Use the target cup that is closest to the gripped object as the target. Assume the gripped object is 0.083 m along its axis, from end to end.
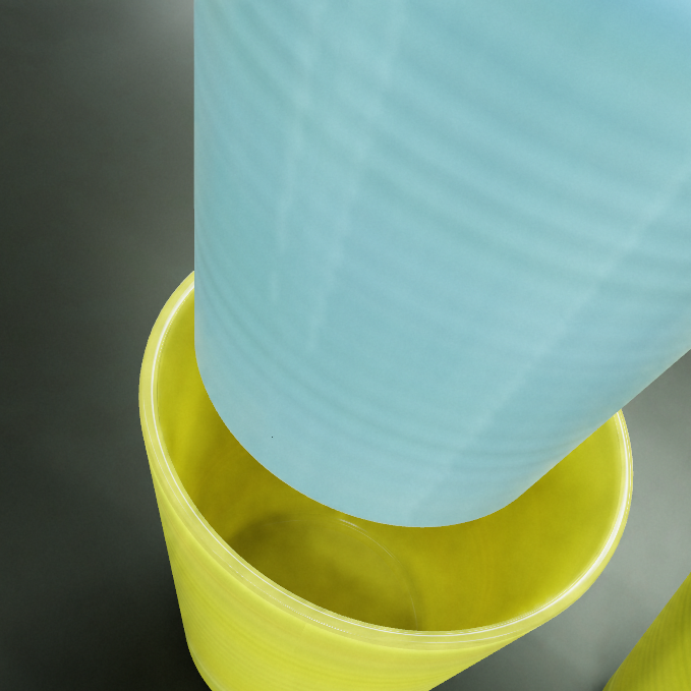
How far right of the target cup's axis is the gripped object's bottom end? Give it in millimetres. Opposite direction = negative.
-6

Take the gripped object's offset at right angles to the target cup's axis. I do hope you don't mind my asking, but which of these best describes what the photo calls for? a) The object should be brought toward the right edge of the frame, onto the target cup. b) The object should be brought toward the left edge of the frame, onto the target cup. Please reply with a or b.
a

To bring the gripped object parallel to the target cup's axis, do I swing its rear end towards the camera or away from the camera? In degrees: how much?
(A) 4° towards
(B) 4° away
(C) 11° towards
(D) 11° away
A

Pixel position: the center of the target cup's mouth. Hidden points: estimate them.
(408, 409)

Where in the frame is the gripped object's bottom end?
(383, 374)

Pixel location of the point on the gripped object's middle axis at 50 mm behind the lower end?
(523, 83)

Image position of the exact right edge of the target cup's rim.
(619, 504)

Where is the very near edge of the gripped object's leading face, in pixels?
(321, 510)

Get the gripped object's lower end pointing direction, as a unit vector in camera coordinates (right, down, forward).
[-0.40, 0.52, 0.76]

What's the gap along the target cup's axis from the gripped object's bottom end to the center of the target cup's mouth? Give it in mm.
5 mm

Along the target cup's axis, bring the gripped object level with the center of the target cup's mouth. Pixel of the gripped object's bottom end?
(375, 394)

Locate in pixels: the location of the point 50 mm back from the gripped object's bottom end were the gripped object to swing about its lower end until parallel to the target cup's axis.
(499, 91)

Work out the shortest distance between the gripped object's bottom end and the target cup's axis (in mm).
6 mm
